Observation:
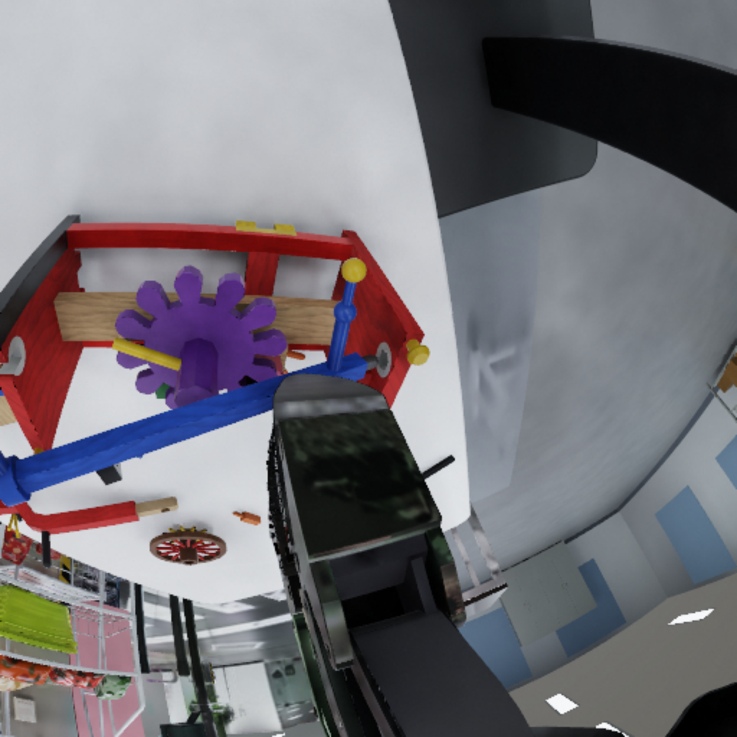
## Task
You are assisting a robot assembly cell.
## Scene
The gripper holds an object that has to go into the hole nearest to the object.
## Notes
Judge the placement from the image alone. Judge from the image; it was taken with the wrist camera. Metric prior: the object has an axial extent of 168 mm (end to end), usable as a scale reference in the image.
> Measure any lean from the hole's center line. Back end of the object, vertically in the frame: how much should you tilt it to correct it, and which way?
15°, up
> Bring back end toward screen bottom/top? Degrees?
Toward screen top, 15°
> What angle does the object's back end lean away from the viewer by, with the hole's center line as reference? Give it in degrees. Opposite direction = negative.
-12
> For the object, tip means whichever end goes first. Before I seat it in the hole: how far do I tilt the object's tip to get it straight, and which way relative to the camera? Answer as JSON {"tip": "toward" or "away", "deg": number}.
{"tip": "toward", "deg": 12}
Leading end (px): (375, 359)
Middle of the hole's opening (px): (383, 359)
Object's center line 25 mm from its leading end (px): (325, 376)
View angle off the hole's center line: 64 degrees
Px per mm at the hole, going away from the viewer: 1.0
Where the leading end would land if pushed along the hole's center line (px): (384, 360)
